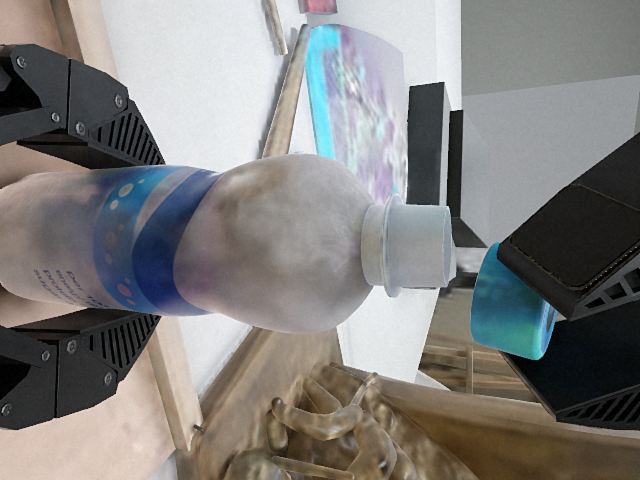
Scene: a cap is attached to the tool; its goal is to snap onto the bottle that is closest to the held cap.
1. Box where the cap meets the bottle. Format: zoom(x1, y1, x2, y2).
zoom(350, 150, 600, 400)
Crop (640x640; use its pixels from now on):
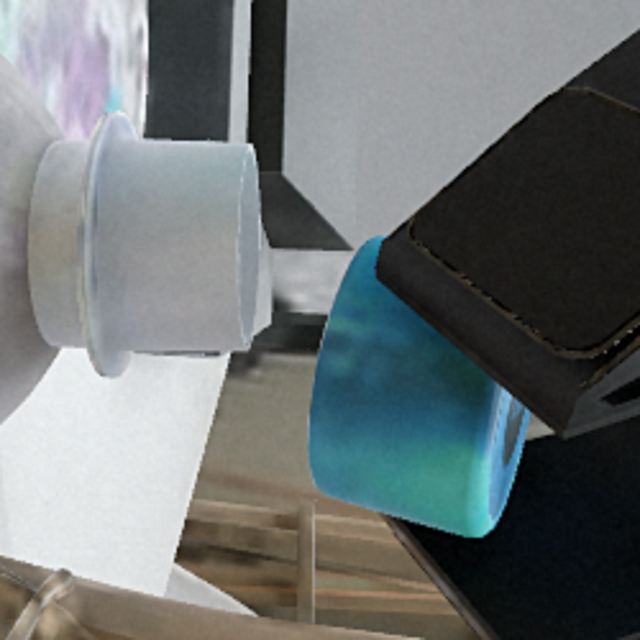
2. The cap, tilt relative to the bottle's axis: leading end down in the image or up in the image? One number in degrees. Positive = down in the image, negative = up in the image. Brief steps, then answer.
Leading end at [353, 364]
10 mm back along its center line: [446, 386]
If it were straight, that would be at [449, 371]
The difference has a component of 14.2 px down in the image
At about 8.97 px/mm, that's 14.2 / 8.97 = 1.6 mm
Its tail end leans asin(1.6 / 10) = 9° that way, so its leading end points up in the image
So: -9
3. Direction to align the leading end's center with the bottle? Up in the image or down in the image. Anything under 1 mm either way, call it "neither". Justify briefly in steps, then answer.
Leading end at [353, 364], bottle at [249, 247]
Gap along the axis ≈ 11.6 mm
Pushed straight on, it lands at [249, 357]
Its miss has a component of 110.3 px down in the image
Scale that way ≈ 8.29 px/mm
Offset = 110.3 / 8.29 = 13.3 mm
So: Up
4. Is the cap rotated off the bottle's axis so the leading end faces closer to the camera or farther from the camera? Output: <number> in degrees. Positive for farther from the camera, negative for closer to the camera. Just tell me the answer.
13
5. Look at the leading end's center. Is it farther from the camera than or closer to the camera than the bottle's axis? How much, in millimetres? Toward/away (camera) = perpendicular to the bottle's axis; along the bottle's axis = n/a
Can't tell exactly from this view: probably between 3.0 mm closer and 8.0 mm farther. A closer look or another angle would help.
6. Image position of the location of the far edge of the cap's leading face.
[383, 365]
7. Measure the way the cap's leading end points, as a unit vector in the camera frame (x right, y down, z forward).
[-0.78, -0.16, 0.61]
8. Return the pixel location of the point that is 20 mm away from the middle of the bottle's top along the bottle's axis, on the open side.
[437, 252]
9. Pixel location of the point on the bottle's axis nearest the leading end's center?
[355, 250]
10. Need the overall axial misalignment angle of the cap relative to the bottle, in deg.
16°
